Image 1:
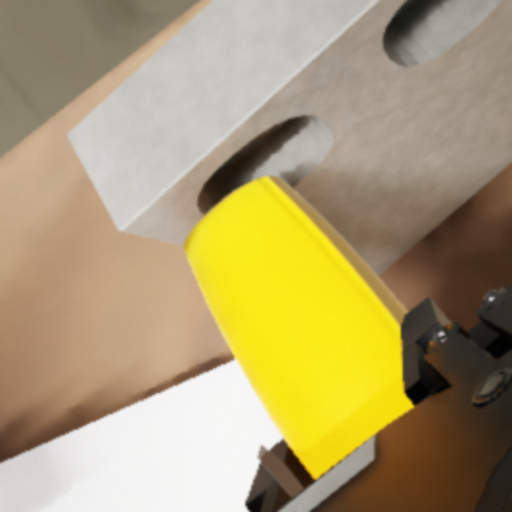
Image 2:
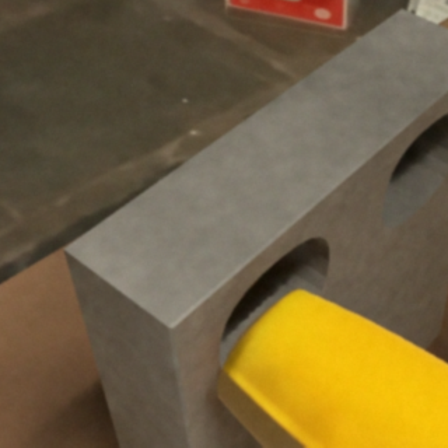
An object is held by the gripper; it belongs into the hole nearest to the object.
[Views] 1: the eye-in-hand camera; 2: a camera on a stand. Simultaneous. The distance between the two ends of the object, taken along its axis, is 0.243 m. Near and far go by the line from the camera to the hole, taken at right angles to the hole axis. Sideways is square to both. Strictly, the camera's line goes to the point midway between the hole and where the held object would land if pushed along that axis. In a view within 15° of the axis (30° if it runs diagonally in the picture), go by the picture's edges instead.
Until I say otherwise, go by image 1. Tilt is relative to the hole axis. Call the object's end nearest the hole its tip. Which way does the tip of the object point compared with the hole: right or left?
Left

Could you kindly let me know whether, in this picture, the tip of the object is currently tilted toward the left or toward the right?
The tip is tilted toward the left.

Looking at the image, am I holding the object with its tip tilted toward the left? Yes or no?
Yes

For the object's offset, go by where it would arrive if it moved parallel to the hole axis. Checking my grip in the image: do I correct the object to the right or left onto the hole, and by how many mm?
Right, 11 mm

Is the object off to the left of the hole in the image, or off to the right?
It's off to the left.

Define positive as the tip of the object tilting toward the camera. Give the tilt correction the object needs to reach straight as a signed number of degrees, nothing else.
-4
